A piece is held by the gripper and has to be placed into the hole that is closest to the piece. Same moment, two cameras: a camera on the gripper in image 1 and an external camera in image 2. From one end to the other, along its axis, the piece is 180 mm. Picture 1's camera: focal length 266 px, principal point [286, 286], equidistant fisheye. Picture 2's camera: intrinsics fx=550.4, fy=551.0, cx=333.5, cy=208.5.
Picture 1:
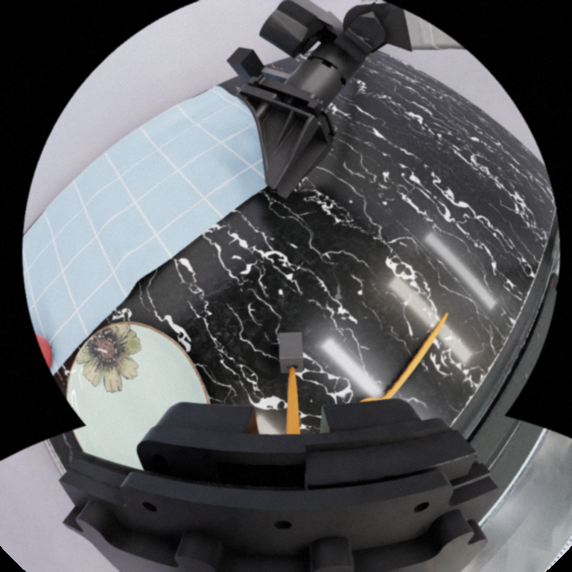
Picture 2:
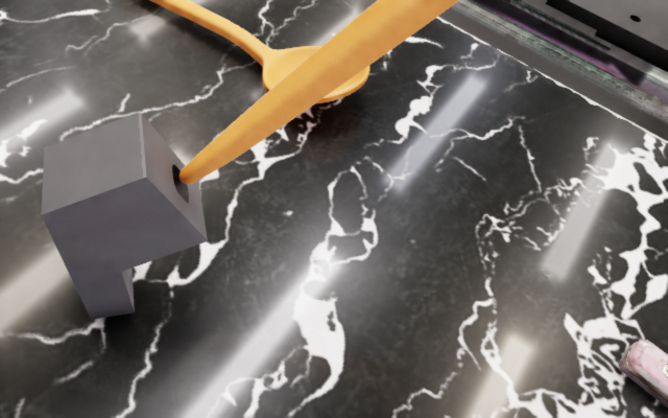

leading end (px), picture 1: [292, 367]
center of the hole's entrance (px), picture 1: [292, 367]
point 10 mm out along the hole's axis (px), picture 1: [292, 377]
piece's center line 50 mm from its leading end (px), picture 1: [292, 412]
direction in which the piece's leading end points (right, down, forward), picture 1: [0.01, -0.42, 0.91]
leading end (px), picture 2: [181, 180]
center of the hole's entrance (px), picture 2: [181, 183]
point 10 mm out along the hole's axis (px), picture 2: [217, 170]
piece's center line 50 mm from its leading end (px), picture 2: [335, 61]
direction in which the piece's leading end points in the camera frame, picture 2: [-0.77, 0.49, 0.41]
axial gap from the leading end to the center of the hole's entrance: 1 mm
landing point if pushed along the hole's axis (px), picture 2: [178, 181]
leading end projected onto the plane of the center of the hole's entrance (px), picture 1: [291, 366]
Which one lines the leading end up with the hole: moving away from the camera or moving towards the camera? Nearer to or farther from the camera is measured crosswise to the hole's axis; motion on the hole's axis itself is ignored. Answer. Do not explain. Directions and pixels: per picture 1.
away
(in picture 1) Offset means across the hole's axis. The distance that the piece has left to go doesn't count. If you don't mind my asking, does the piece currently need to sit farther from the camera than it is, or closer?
farther
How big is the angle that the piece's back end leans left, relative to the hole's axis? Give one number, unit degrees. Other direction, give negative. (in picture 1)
1
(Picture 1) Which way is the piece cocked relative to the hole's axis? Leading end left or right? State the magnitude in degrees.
right, 1°
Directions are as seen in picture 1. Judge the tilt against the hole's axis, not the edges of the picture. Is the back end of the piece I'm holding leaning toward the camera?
Yes.
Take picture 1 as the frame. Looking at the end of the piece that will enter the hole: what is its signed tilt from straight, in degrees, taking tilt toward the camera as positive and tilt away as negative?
-24°
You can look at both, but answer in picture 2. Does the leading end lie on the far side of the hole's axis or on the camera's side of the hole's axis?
camera's side
